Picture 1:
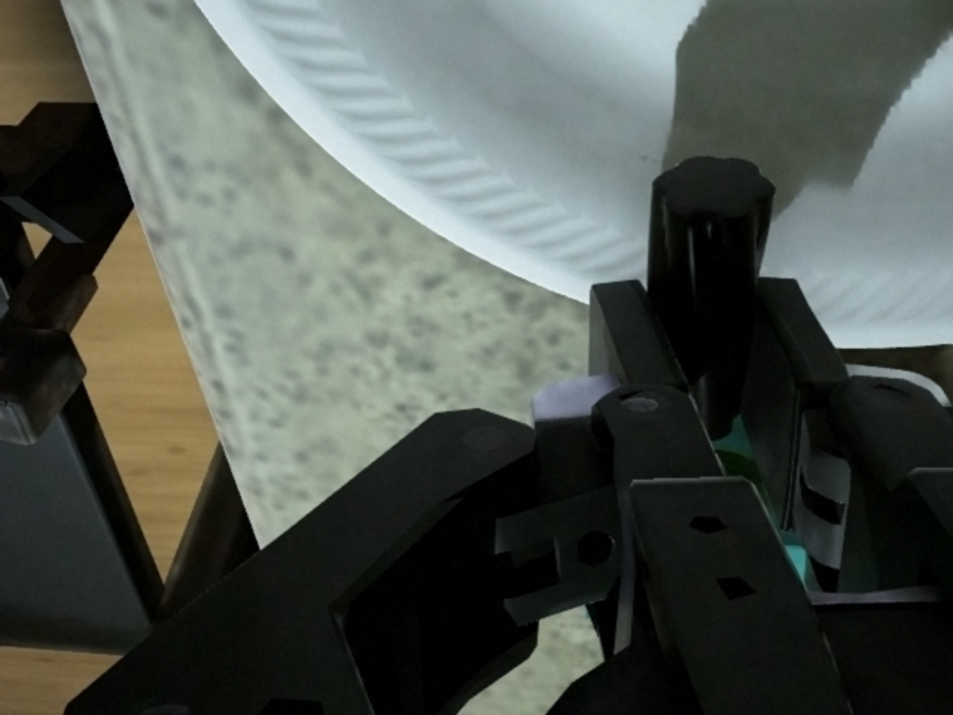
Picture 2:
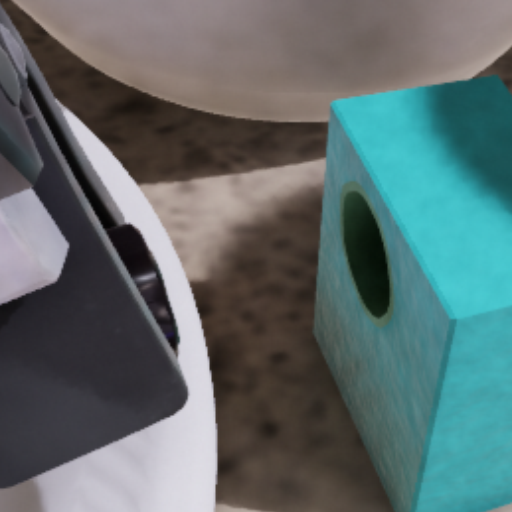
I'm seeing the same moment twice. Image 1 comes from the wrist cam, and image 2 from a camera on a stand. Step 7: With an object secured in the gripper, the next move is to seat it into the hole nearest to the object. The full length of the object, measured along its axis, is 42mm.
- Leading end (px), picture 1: (687, 416)
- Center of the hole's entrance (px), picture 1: (723, 484)
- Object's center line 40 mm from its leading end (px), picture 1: (706, 191)
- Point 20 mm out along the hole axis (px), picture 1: (733, 405)
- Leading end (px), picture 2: (163, 291)
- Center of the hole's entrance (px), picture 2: (365, 254)
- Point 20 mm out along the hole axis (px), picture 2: (214, 287)
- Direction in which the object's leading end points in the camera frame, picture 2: [0.90, -0.26, 0.35]
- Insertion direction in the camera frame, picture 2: [0.89, -0.21, 0.41]
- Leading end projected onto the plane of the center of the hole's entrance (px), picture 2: (397, 240)
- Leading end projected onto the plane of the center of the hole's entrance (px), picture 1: (676, 528)
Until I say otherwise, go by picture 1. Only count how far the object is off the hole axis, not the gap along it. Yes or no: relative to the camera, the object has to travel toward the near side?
No
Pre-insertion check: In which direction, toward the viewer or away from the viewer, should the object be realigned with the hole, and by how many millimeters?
Away from the viewer, 11.6 mm
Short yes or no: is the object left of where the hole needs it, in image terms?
Yes
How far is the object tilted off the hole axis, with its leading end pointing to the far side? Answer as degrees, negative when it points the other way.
-5
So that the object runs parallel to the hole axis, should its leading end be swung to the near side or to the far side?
Far side
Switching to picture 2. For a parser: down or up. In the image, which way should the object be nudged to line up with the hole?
down
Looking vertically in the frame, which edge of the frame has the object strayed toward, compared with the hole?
The top edge
